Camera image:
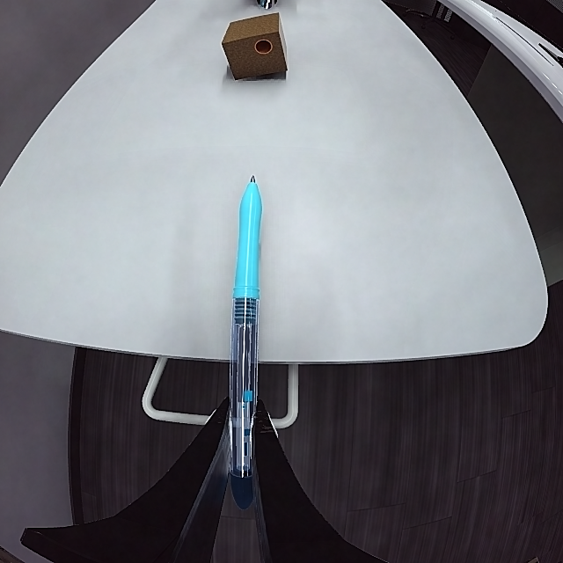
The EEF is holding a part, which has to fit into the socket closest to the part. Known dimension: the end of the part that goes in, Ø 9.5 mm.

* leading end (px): (253, 175)
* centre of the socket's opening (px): (263, 46)
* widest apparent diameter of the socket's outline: 15 px
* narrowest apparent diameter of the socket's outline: 13 px
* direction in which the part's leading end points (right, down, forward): [0.02, -0.98, 0.21]
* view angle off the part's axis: 57°
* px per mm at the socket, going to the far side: 1.1
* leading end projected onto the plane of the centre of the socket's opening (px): (264, 46)
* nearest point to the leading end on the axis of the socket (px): (252, 175)
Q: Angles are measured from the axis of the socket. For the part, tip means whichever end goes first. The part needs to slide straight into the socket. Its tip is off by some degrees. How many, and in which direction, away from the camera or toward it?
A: 8 degrees, toward the camera.
